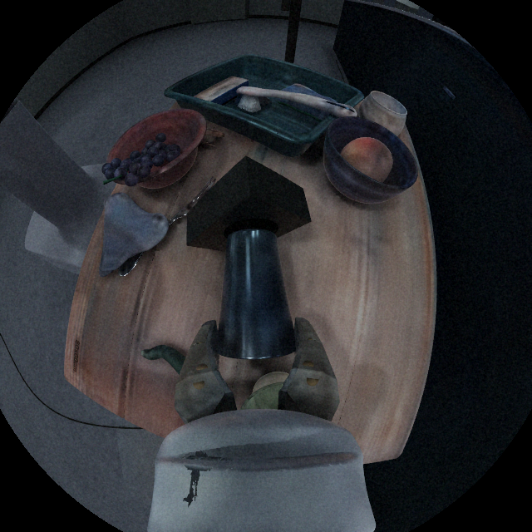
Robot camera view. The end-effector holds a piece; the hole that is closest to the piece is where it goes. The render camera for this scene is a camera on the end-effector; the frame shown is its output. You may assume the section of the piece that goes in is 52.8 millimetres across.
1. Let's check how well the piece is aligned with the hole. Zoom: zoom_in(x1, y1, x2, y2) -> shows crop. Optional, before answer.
zoom_in(150, 190, 360, 400)
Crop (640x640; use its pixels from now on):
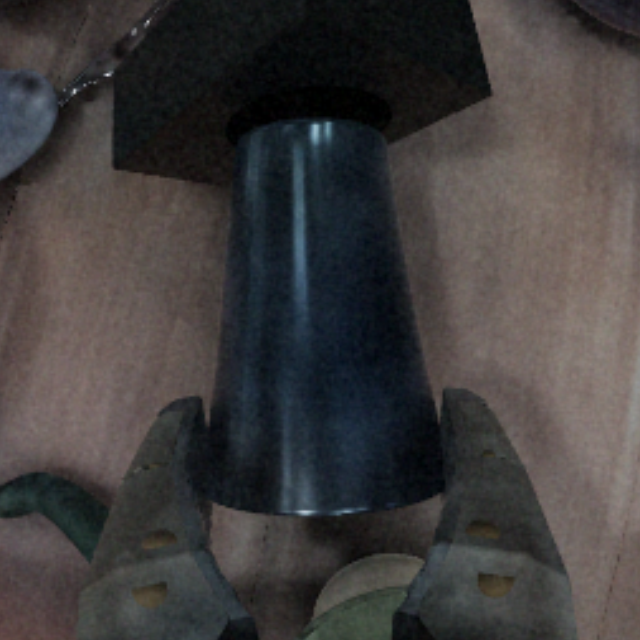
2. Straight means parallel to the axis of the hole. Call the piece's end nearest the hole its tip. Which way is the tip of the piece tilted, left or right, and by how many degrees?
Right, 5 degrees
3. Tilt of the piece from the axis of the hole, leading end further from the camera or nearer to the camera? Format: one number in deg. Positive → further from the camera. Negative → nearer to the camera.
-4
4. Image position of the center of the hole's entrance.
(309, 126)
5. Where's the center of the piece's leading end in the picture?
(311, 141)
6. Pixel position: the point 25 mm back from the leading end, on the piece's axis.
(313, 218)
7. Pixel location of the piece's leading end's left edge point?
(237, 144)
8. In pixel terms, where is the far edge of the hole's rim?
(312, 157)
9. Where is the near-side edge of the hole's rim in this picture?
(304, 87)
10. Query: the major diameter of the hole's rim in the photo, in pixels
167
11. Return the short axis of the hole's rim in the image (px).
70
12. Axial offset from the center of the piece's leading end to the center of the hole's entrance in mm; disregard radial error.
5 mm
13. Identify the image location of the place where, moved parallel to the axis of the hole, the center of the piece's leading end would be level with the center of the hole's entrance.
(309, 126)
